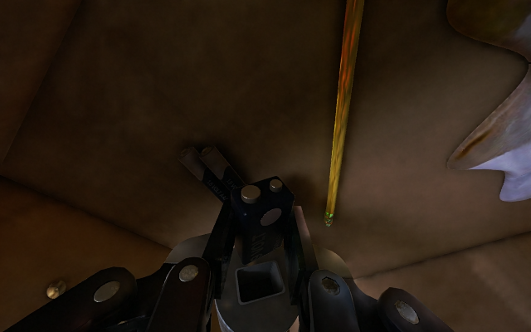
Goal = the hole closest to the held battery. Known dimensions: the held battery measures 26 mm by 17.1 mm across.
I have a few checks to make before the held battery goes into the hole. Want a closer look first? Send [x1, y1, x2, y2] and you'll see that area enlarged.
[170, 160, 340, 330]
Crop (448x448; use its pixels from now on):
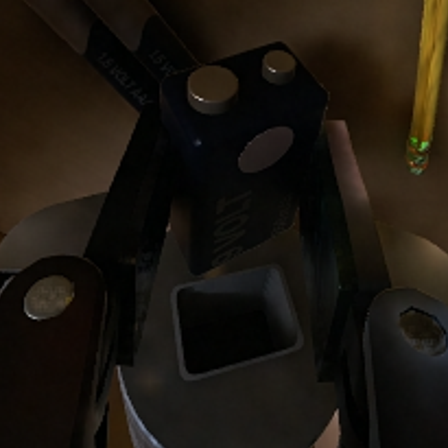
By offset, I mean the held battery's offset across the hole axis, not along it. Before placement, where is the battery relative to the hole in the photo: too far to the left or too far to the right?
It's too far to the left.
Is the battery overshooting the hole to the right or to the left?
left
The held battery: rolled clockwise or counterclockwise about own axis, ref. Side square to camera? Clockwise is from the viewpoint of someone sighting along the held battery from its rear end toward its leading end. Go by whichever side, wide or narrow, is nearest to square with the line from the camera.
counterclockwise
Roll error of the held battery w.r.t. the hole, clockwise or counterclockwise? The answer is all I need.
counterclockwise
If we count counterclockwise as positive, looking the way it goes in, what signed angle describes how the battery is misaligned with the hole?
14.3°
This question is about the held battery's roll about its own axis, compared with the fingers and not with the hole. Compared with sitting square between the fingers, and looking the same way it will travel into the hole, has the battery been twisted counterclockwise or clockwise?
counterclockwise
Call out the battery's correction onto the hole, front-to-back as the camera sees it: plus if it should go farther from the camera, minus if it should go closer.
-8.1 mm
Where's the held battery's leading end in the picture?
(229, 221)
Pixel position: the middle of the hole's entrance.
(235, 316)
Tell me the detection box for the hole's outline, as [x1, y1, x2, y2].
[175, 266, 300, 377]
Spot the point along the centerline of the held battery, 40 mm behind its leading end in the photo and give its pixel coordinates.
(243, 103)
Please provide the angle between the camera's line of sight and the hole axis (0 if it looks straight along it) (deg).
20.1°
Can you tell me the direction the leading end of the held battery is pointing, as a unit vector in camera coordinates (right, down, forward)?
[-0.09, 0.79, 0.60]
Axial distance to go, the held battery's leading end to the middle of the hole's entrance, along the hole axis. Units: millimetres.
29.6 mm
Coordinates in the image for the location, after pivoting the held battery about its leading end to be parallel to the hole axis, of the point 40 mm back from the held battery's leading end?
(247, 103)
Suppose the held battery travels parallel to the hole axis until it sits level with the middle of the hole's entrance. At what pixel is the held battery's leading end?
(220, 278)
